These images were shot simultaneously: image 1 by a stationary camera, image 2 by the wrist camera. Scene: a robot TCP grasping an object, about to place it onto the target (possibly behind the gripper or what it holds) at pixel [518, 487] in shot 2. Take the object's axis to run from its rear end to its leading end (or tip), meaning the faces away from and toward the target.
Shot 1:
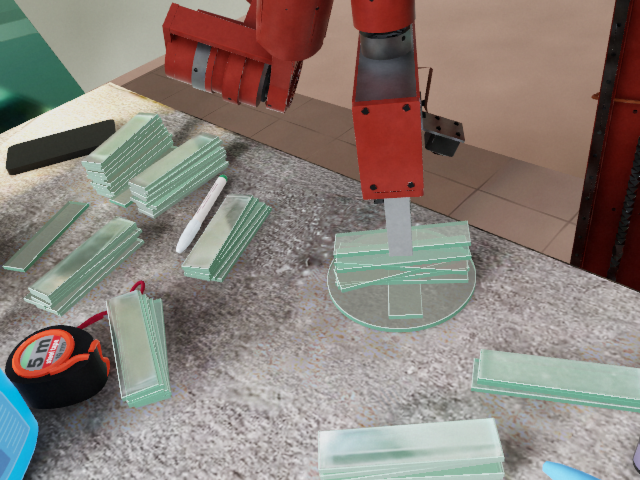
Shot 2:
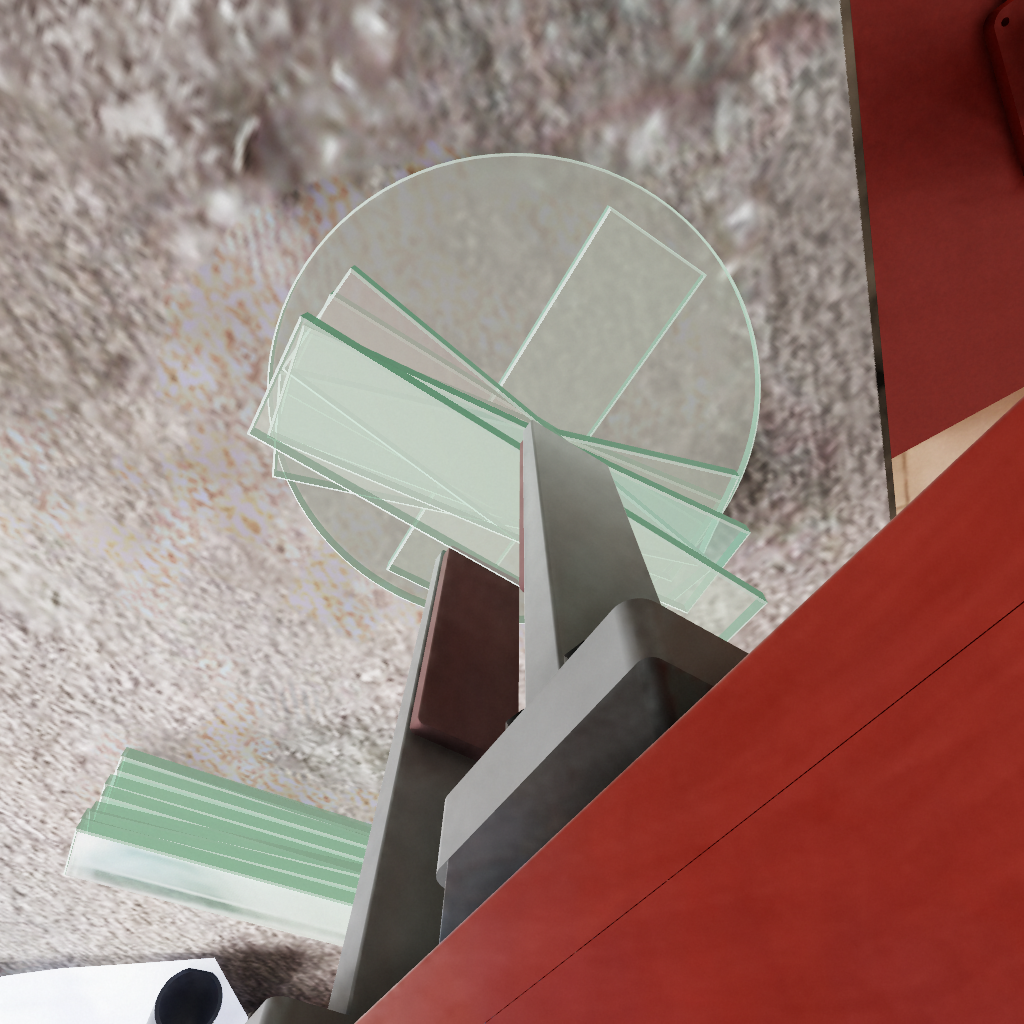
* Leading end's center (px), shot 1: (401, 241)
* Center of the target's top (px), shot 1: (401, 251)
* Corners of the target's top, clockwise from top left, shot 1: (335, 248), (465, 234), (471, 255), (336, 270)
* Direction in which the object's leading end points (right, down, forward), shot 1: [0.20, 0.76, 0.62]
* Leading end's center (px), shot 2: (518, 513)
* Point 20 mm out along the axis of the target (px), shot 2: (519, 527)
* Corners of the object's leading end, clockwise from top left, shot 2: (307, 311), (762, 592), (683, 670), (255, 427)
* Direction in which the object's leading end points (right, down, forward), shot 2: [0.06, -0.45, 0.89]
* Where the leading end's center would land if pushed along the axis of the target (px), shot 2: (518, 488)
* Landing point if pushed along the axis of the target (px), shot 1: (401, 252)

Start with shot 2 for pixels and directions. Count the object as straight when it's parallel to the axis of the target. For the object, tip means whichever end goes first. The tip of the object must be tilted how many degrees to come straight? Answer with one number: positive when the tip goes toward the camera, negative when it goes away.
+1.9°

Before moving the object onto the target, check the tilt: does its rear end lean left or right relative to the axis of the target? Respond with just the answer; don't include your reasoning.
Left

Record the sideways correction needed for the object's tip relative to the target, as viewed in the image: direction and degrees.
Left, 3.6°

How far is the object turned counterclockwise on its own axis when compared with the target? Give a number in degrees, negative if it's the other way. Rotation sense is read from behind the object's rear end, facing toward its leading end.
-6.0
